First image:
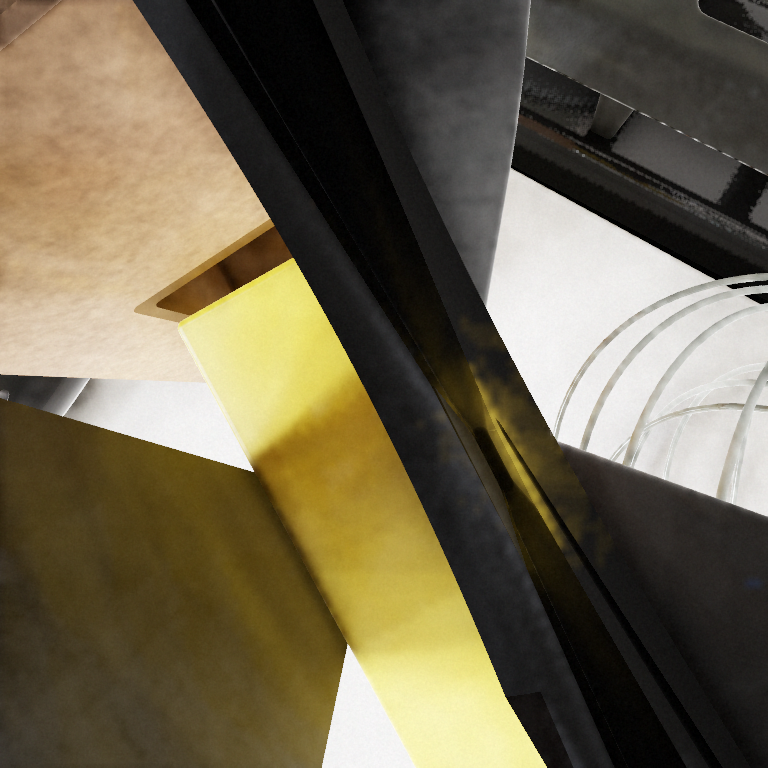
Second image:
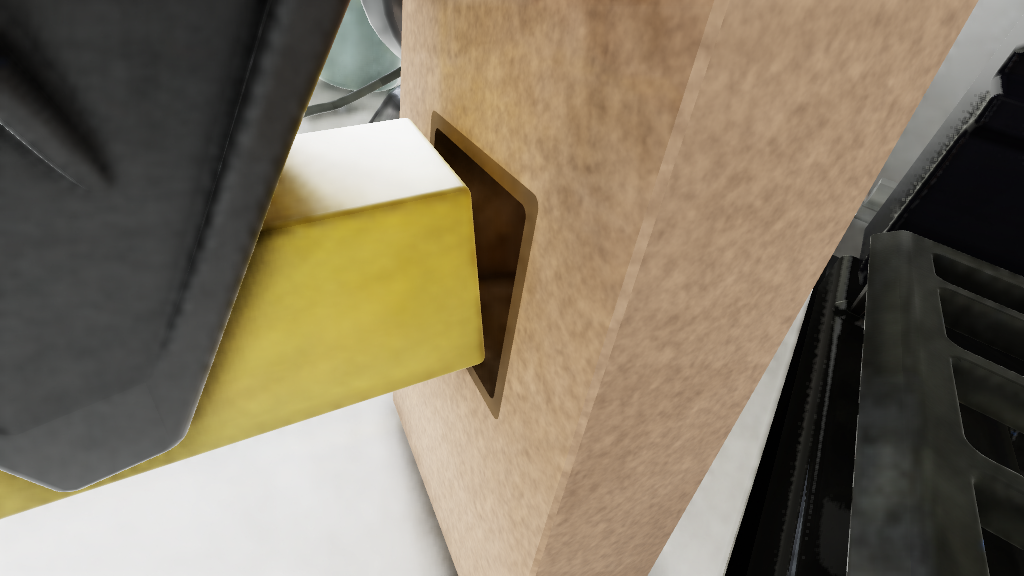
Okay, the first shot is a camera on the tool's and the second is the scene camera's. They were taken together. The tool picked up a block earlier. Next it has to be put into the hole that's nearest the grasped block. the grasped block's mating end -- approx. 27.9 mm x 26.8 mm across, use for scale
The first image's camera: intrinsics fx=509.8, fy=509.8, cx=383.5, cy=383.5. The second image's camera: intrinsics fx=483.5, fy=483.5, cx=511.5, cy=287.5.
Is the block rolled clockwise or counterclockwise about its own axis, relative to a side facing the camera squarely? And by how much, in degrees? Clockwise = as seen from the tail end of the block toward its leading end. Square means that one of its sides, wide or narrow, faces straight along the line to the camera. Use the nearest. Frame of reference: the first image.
counterclockwise, 14.9 deg
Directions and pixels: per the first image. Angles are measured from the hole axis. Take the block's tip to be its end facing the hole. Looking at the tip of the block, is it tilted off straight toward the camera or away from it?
Toward
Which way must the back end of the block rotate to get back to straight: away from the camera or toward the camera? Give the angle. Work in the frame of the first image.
Toward the camera, 11.4°
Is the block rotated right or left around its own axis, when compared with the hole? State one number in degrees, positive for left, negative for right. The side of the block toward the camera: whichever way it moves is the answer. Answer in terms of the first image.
0.3
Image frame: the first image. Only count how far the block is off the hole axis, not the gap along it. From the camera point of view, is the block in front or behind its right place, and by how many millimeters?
In front, 4.5 mm
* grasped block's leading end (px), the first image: (290, 280)
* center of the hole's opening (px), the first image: (289, 272)
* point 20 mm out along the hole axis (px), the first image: (344, 379)
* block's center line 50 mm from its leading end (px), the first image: (433, 558)
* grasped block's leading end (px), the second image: (448, 235)
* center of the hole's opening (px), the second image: (462, 257)
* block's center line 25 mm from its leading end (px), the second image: (262, 279)
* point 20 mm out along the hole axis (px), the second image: (325, 272)
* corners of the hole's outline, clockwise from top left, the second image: (435, 125), (527, 209), (492, 402), (425, 286)
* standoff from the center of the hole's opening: 3.0 mm
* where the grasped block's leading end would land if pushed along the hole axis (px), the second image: (467, 234)
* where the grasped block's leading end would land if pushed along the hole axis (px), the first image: (281, 263)
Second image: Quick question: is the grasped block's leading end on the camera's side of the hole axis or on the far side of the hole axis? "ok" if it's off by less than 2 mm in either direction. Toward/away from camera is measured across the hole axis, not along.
camera's side
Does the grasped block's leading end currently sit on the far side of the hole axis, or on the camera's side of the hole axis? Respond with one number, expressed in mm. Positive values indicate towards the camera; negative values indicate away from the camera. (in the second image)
2.9
